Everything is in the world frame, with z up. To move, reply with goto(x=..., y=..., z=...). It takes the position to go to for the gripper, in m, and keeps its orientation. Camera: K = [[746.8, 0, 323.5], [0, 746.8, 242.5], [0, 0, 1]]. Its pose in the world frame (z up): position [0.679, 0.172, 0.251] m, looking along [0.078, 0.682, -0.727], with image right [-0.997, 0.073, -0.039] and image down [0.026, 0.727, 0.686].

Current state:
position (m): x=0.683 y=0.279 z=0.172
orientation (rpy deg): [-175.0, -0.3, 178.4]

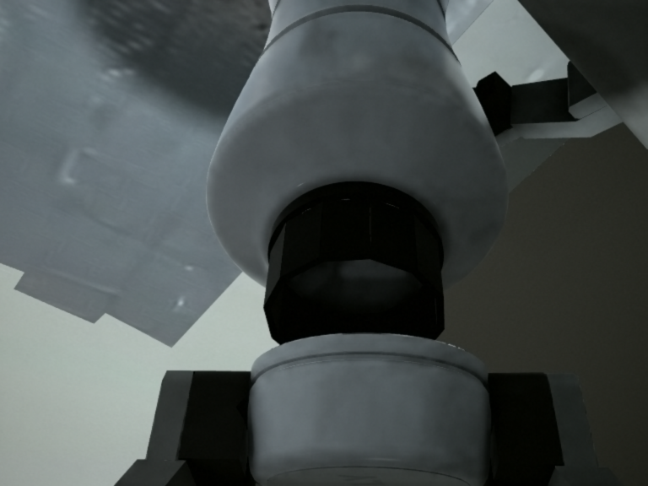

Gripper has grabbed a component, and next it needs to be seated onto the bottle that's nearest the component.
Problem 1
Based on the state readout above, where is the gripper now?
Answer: x=0.683 y=0.279 z=0.172
